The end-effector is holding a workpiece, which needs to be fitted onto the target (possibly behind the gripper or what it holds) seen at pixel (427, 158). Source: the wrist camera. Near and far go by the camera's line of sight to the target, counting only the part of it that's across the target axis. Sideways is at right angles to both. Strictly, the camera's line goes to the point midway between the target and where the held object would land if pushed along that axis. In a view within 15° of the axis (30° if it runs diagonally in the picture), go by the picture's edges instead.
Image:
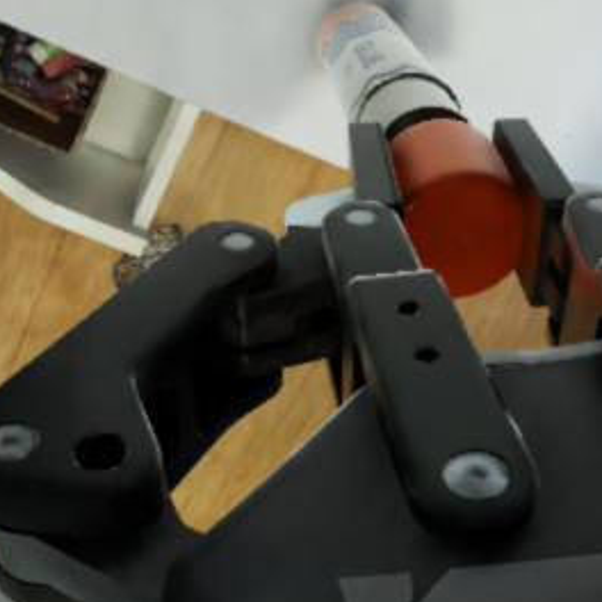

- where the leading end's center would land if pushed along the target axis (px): (428, 164)
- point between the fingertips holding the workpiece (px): (436, 167)
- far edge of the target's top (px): (451, 199)

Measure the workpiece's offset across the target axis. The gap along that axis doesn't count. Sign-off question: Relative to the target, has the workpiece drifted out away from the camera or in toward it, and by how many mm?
Out away from the camera, 1.5 mm

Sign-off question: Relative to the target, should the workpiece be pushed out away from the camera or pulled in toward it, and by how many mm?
In toward the camera, 1.5 mm
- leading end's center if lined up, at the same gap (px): (436, 173)
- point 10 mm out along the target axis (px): (438, 177)
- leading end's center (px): (438, 180)
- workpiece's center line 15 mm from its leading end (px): (451, 215)
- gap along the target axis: 8.2 mm

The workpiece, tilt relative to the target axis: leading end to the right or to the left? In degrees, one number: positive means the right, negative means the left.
5
